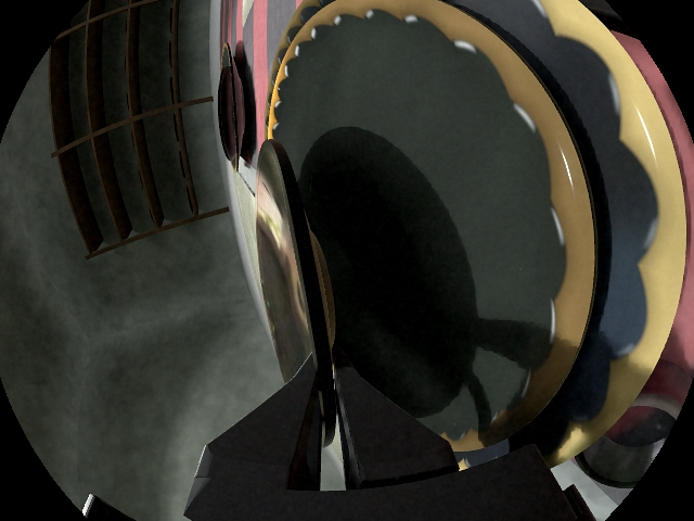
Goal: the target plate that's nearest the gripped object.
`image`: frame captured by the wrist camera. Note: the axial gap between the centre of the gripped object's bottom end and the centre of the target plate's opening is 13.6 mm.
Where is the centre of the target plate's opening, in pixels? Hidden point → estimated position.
(328, 247)
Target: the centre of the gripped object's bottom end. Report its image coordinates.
(311, 290)
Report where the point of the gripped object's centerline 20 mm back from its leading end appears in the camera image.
(285, 295)
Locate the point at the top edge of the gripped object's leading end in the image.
(301, 227)
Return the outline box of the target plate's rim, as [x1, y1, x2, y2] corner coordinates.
[270, 5, 563, 440]
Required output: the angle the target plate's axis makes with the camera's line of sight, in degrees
68
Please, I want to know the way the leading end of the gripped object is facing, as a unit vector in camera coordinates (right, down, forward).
[0.91, -0.13, 0.40]
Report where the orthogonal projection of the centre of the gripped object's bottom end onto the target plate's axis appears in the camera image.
(310, 253)
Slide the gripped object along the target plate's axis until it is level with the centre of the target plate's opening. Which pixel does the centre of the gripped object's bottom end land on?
(327, 285)
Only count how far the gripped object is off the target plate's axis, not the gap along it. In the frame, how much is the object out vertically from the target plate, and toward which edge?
25.5 mm, toward the bottom edge
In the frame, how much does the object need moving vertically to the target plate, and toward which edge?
25.5 mm, toward the top edge
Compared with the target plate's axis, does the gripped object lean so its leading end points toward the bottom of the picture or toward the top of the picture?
down
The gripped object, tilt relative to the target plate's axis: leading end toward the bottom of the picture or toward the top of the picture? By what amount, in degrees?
9° down
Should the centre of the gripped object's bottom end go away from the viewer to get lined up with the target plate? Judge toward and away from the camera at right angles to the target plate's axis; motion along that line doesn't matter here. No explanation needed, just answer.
no
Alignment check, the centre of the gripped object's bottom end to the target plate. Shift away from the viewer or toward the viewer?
toward
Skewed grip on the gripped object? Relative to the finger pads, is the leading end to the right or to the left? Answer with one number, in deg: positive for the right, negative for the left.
69
